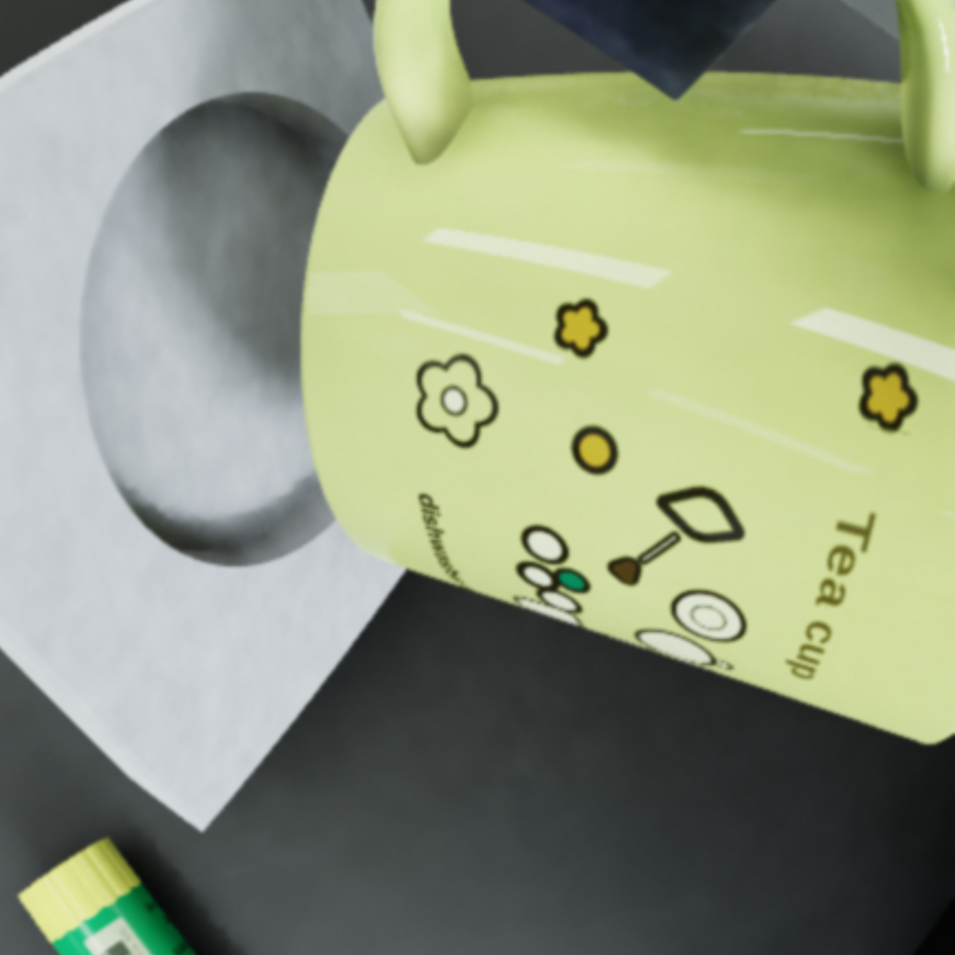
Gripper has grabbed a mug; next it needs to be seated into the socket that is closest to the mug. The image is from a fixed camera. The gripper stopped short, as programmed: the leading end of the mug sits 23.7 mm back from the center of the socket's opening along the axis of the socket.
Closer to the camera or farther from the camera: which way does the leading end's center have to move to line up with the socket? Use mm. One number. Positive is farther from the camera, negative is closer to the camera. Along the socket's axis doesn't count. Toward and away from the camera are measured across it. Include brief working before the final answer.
Leading end at [437, 327], socket at [281, 333]
Gap along the axis ≈ 23.7 mm
Pushed straight in, it lands at [333, 316]
Its miss has a component of 50.7 px farther from the camera
Scale that way ≈ 3.42 px/mm
Offset = 50.7 / 3.42 = 14.8 mm
Final answer: -14.8
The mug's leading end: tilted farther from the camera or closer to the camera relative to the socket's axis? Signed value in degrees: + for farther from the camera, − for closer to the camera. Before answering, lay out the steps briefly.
If it were straight, the mug would be seen about 59° from end-on
It's seen about 63° from end-on
Its tail end leans 63 - 59 = 4° farther from the camera, so its leading end points closer to the camera
Final answer: -4
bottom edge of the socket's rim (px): [259, 564]
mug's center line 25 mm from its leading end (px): [571, 344]
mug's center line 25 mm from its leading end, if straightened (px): [567, 343]
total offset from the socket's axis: 15.3 mm
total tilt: 4°
